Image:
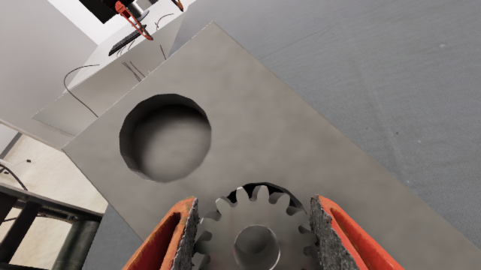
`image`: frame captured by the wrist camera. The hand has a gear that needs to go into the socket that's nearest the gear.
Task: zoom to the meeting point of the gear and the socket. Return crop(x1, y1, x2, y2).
crop(180, 80, 370, 270)
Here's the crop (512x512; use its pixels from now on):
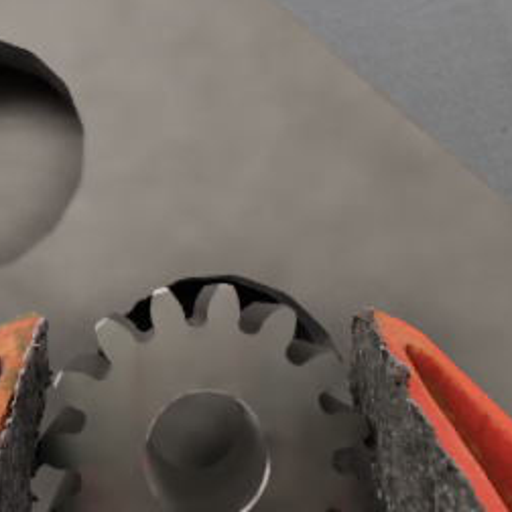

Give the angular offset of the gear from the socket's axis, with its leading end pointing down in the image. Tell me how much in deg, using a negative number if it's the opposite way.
-1

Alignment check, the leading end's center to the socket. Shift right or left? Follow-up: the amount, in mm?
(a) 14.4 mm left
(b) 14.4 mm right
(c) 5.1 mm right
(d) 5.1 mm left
c

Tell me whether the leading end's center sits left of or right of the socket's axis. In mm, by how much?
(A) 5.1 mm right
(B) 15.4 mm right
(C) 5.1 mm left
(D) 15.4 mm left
C

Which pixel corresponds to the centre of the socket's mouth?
[219, 412]

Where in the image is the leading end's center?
[193, 418]

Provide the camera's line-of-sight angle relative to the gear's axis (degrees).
11°

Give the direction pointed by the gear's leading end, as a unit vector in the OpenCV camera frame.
[-0.02, 0.22, 0.98]

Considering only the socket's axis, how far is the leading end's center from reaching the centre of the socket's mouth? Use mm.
Can't tell exactly when looking along the axis: roughly 2 to 15 mm. A side view would help.

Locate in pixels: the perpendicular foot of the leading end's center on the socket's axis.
[224, 419]

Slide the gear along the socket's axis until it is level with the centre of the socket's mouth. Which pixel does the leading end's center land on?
[190, 411]

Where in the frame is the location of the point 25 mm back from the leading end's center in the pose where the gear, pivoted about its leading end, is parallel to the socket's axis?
[205, 451]
